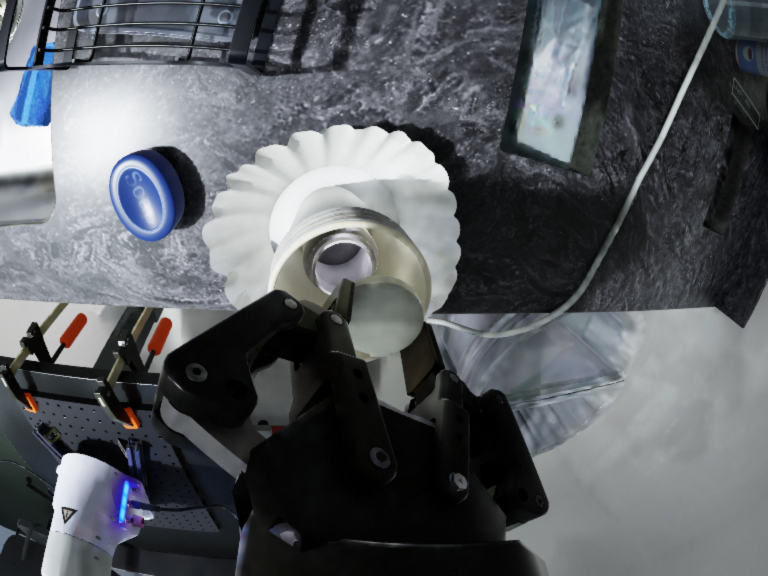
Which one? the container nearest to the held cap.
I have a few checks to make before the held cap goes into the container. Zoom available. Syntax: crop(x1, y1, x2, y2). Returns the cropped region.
crop(210, 150, 510, 450)
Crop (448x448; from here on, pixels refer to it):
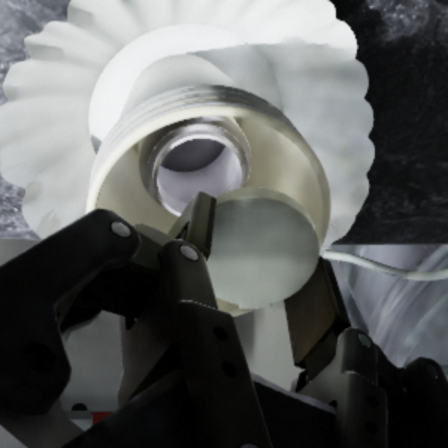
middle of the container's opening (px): [211, 226]
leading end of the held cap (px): [252, 243]
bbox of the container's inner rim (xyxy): [94, 115, 322, 314]
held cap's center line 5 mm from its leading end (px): [252, 251]
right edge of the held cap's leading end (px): [315, 229]
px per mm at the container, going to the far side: 2.5
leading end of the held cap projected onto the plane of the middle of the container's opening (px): [248, 232]
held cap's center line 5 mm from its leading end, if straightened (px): [256, 251]
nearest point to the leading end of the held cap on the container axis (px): [214, 237]
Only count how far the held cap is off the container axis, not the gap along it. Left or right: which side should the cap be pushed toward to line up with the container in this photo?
left
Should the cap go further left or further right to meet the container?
left
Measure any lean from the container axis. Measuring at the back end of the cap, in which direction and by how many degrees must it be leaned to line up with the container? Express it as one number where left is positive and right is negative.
-12°
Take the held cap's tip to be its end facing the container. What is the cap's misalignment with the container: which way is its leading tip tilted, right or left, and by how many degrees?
Right, 12 degrees
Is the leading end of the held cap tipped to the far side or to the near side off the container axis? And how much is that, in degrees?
far side, 4 deg
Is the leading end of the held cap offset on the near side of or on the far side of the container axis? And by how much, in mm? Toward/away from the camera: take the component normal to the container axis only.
far side, 7.2 mm
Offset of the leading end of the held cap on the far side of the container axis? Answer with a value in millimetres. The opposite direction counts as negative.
7.2
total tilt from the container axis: 12 deg
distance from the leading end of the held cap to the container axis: 13.5 mm
